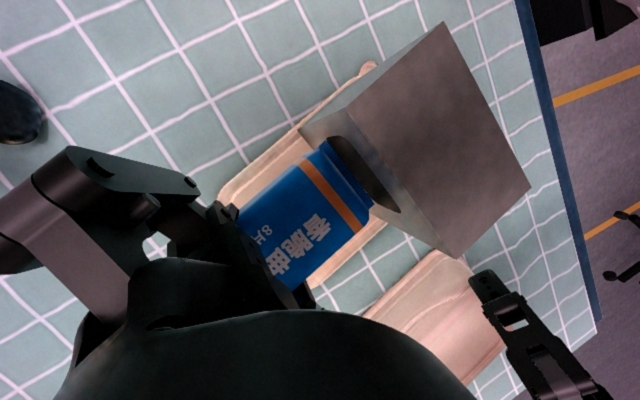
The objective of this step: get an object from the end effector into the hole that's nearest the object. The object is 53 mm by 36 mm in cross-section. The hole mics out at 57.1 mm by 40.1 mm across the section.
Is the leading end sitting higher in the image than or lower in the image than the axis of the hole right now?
higher
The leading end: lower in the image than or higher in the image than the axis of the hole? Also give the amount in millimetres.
higher, 5 mm
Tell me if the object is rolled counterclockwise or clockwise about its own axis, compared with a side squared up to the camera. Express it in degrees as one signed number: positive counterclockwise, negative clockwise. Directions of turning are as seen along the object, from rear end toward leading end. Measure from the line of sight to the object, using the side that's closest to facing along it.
-16
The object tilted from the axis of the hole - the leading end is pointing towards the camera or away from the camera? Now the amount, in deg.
0°
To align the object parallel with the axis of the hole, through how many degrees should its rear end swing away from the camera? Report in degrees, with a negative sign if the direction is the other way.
0
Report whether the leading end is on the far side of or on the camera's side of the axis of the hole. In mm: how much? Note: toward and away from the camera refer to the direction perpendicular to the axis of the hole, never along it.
Hard to tell from this view: somewhere between 2 mm to the far side and 12 mm to the far side. I'd look again from closer, or from another side.
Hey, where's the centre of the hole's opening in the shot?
[362, 174]
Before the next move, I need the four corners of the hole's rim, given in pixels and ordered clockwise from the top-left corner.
[323, 137], [344, 134], [406, 216], [374, 202]
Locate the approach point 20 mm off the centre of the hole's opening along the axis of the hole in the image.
[337, 197]
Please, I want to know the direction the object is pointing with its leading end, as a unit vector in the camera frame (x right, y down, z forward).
[0.75, -0.66, 0.07]
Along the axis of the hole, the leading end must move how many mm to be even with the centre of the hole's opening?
3 mm
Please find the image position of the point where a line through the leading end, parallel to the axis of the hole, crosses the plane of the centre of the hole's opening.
[355, 169]
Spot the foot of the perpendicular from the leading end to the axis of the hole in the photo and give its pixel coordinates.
[358, 178]
